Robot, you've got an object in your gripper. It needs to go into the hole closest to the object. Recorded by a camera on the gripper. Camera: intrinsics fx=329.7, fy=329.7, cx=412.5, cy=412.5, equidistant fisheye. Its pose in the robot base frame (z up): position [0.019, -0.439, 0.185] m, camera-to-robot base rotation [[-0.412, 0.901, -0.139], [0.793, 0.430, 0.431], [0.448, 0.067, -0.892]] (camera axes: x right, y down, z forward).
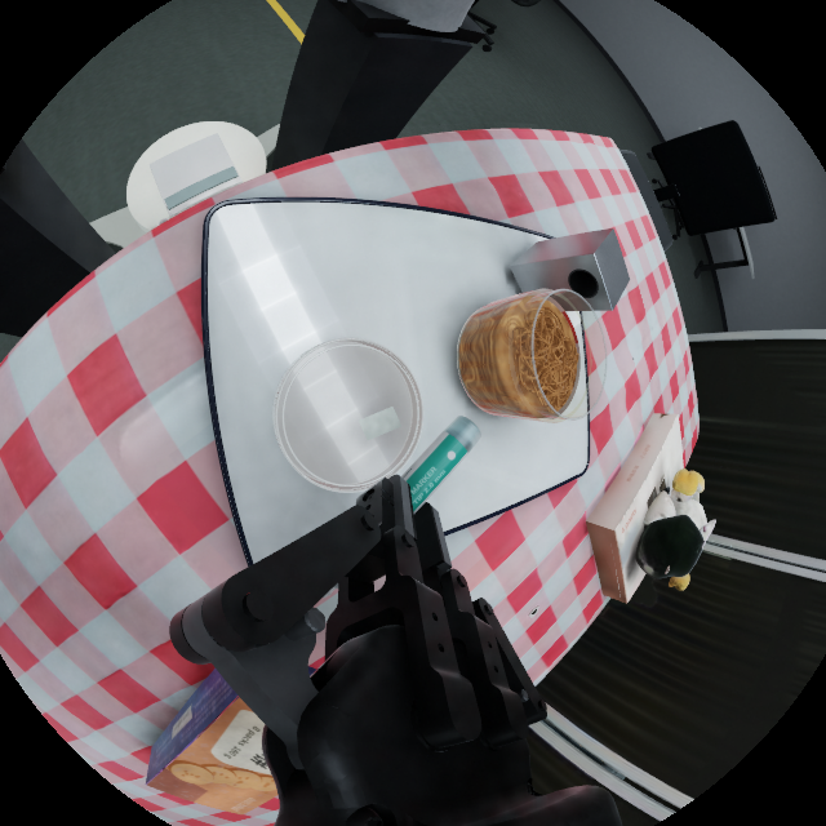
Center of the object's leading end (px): (470,425)
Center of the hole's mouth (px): (583,283)
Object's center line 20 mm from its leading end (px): (443,455)
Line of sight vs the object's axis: 72°
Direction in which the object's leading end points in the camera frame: [0.67, -0.71, 0.22]
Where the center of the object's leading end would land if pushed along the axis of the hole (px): (578,290)
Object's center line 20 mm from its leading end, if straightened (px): (444,455)

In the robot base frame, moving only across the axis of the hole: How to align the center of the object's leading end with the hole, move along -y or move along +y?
-y

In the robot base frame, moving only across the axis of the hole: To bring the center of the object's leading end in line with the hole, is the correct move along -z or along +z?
+z

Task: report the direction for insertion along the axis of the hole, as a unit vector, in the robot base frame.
[-0.94, 0.34, 0.00]

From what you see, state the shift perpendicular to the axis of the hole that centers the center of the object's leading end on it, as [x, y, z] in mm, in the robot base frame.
[-1.3, -3.5, 6.3]

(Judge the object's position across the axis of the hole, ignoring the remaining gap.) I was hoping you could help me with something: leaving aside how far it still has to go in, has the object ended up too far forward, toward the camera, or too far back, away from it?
back

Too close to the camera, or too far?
Too far.

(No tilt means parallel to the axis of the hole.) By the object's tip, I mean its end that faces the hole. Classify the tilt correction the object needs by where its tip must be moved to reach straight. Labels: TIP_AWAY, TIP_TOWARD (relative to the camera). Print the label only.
TIP_AWAY
